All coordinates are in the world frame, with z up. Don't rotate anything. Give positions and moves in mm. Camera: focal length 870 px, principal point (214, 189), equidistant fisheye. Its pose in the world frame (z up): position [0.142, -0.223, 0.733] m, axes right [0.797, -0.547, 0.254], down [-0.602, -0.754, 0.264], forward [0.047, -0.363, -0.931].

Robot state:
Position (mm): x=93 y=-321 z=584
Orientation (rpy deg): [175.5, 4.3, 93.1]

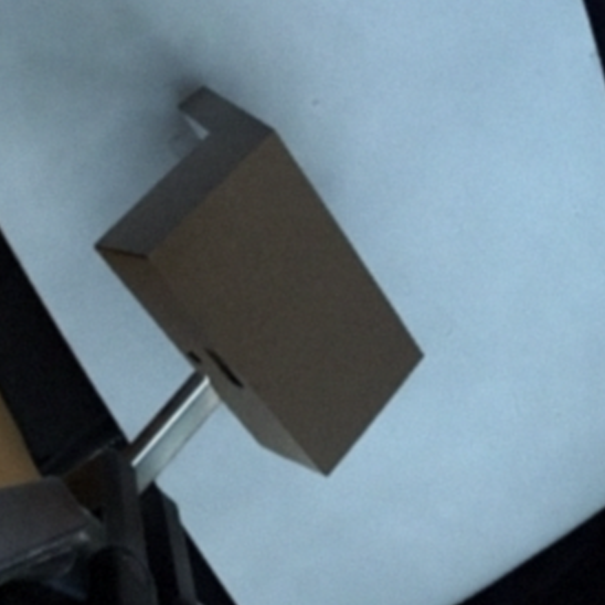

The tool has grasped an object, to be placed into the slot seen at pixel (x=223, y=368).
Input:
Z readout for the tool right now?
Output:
584

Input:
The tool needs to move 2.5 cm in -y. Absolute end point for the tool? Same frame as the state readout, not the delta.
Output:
x=93 y=-346 z=584
